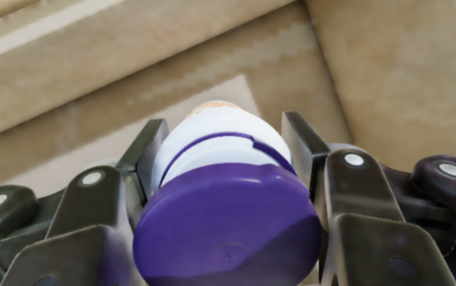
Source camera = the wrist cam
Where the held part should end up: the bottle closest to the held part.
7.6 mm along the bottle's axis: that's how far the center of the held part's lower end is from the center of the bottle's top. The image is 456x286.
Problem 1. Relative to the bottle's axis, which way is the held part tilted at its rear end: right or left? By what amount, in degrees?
4 deg left

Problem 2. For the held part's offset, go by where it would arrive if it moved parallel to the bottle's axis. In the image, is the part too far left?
Yes

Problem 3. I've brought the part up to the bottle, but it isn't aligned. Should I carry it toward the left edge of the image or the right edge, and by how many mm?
The right edge, 0.7 mm

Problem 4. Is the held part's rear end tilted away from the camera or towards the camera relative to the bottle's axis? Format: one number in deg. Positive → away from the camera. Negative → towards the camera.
15

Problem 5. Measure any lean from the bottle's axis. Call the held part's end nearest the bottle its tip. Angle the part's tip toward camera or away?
away

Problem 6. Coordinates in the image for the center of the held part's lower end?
x=230, y=234

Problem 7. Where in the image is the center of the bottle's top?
x=230, y=215

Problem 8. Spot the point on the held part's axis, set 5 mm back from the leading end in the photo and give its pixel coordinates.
x=232, y=255

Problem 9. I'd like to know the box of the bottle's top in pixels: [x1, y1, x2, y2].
[159, 147, 296, 277]

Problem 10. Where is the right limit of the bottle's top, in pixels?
x=297, y=202

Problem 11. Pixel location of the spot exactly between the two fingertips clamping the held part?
x=226, y=130

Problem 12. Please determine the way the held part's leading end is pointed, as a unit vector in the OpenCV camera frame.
[-0.07, -0.41, 0.91]

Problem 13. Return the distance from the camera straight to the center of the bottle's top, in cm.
6.1 cm

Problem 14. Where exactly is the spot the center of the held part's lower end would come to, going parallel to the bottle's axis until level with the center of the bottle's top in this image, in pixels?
x=228, y=216

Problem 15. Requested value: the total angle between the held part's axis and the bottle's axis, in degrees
15
